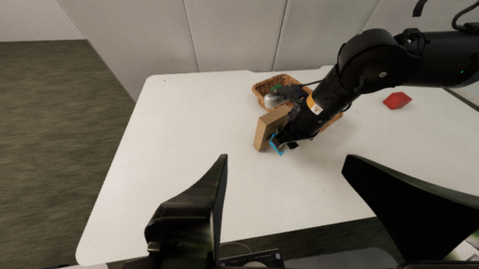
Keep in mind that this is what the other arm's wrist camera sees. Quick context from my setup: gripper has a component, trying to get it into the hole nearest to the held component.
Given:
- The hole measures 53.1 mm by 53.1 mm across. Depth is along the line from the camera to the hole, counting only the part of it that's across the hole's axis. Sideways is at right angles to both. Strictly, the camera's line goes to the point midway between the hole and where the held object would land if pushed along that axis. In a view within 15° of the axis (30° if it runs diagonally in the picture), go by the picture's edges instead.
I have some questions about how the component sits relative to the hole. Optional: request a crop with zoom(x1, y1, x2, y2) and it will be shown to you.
zoom(220, 80, 320, 180)
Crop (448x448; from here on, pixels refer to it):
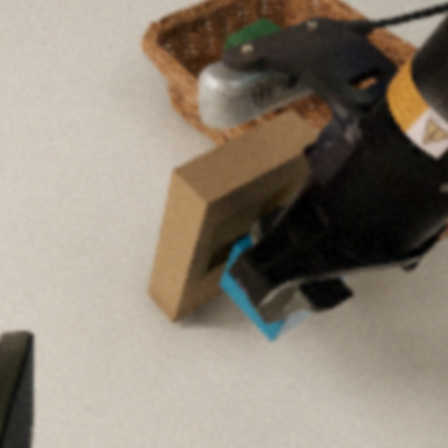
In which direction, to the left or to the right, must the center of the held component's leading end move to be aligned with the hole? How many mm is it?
0 mm
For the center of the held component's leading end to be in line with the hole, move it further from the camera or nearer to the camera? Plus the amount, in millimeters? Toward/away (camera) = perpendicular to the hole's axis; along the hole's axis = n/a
Hard to tell from this view: probably between 7 mm nearer and 16 mm further. A closer look or another angle would help.
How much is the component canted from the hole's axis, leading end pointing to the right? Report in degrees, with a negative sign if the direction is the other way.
1
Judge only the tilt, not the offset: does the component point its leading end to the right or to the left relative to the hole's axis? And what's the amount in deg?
1° right
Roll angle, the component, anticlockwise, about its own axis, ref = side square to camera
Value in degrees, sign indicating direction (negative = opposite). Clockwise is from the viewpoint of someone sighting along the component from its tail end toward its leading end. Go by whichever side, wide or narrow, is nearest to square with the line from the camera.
-32
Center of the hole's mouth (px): [243, 233]
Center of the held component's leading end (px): [256, 246]
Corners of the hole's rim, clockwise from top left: [220, 226], [285, 189], [263, 239], [204, 274]
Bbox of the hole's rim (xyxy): [204, 189, 285, 274]
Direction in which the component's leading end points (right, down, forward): [-0.56, -0.70, 0.45]
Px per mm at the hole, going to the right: 1.6
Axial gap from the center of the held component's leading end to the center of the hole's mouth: 14 mm
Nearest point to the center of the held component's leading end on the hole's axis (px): [258, 247]
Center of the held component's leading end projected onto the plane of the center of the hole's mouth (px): [241, 232]
